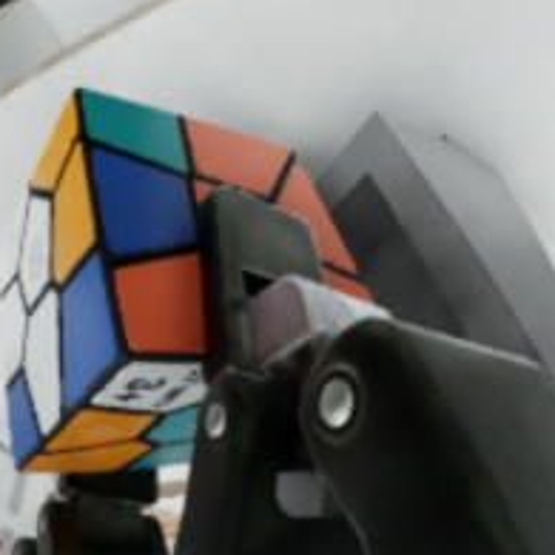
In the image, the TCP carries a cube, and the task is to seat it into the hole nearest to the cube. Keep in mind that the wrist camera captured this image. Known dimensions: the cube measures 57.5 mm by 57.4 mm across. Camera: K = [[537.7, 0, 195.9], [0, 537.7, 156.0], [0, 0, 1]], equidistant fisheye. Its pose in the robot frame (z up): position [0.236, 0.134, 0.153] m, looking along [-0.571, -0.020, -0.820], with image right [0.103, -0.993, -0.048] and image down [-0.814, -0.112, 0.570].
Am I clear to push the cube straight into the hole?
No. Shift the cube 6.2 mm down in the image and 3.3 mm toward the camera. Then guide it straight in.
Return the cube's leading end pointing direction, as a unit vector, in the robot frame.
[-0.38, -0.86, -0.35]
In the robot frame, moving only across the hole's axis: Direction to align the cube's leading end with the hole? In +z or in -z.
+z
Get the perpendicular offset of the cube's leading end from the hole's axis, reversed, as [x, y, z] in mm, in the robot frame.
[-1.4, -2.0, 6.5]
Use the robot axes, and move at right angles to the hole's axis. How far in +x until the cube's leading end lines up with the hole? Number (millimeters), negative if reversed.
-1.4
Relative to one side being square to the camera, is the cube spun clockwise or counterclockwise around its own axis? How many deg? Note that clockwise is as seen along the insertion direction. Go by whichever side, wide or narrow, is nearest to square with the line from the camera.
Counterclockwise, 34 deg
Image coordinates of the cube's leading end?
[267, 309]
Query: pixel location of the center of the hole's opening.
[342, 333]
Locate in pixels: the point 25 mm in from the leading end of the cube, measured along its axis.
[180, 304]
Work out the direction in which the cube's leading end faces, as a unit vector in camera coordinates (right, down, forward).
[0.83, 0.21, 0.52]
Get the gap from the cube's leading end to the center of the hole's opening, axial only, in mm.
24.2 mm
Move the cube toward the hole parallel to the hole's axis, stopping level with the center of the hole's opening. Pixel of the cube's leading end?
[333, 310]
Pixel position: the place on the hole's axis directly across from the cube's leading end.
[275, 334]
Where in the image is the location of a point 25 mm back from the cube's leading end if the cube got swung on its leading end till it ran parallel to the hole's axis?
[180, 304]
